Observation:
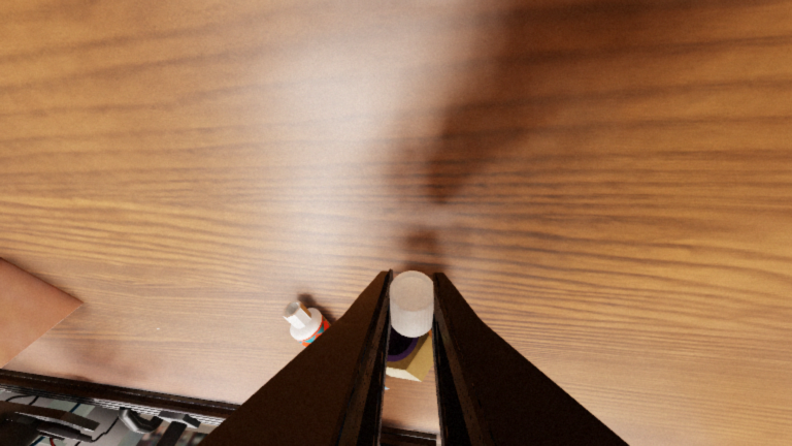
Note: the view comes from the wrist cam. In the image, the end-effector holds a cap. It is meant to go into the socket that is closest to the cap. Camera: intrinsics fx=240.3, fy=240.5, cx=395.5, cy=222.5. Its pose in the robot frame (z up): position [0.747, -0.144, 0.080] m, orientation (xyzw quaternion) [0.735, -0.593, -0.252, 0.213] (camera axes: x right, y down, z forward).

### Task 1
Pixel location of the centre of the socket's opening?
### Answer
(393, 331)

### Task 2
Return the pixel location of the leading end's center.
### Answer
(411, 313)

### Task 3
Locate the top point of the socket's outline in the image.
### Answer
(393, 310)

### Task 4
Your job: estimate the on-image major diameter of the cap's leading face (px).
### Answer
47

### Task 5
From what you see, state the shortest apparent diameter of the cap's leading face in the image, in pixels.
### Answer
45

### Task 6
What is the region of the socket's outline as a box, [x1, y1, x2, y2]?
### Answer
[373, 310, 414, 355]

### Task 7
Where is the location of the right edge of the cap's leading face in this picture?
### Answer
(435, 314)

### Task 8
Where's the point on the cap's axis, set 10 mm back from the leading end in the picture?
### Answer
(412, 300)

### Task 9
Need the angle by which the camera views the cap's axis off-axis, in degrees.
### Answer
26

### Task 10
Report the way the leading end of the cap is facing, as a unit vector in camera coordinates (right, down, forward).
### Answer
[0.03, 0.72, 0.69]

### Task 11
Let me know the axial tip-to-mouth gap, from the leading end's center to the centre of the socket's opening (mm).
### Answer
15

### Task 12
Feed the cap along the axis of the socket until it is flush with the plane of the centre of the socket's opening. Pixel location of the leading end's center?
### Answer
(420, 326)

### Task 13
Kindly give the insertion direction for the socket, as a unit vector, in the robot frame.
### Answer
[-0.88, -0.43, -0.22]

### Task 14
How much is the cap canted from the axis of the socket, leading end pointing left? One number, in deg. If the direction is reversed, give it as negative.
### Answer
16

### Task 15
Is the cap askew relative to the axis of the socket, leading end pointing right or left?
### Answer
Left

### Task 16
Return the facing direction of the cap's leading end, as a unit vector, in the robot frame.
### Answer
[-0.98, -0.19, -0.10]

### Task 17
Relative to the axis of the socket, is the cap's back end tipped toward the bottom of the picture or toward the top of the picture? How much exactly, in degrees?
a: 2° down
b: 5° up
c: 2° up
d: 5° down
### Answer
b

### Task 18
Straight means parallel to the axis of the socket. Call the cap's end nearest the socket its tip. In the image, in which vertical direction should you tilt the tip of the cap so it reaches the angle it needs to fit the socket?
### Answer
Up

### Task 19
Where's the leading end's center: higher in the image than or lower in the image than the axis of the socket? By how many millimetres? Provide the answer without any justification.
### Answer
1 mm higher

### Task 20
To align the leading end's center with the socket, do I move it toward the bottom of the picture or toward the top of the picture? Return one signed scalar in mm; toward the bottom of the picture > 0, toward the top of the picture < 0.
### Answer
1

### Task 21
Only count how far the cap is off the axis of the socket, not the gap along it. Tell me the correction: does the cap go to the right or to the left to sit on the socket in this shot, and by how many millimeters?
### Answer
To the left, 12 millimeters

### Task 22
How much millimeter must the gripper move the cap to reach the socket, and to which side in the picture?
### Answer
12 mm to the left
